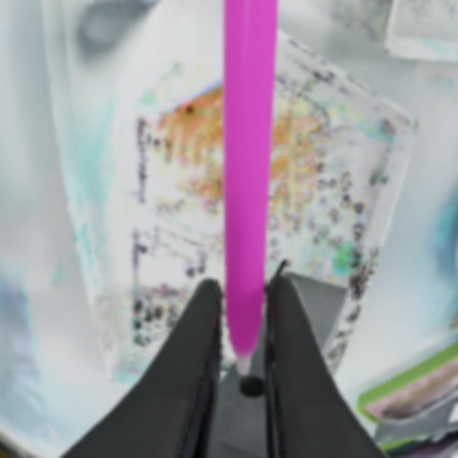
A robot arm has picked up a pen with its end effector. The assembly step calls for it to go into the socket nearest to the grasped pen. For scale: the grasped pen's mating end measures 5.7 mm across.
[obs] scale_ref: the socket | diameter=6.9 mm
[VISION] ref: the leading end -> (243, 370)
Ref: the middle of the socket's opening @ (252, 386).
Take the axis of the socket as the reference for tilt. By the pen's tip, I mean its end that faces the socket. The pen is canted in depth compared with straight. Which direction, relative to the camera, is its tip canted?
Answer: Away from the camera
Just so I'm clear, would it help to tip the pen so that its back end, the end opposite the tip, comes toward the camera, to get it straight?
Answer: No
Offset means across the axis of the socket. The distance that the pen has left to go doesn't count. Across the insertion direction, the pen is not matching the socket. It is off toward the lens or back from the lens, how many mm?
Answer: Toward the lens, 2.2 mm.
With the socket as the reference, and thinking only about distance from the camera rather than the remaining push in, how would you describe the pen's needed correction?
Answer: Further from the camera
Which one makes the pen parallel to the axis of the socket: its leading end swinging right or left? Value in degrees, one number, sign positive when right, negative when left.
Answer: -2
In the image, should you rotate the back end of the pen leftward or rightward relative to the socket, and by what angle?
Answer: Rightward, 2°
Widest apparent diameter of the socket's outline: 29 px
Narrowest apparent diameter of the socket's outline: 22 px
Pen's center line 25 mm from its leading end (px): (244, 307)
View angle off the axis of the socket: 35°
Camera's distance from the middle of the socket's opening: 13.2 cm
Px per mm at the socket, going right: 4.1
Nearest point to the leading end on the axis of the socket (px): (255, 364)
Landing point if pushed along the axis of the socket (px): (240, 392)
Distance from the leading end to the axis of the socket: 3.5 mm
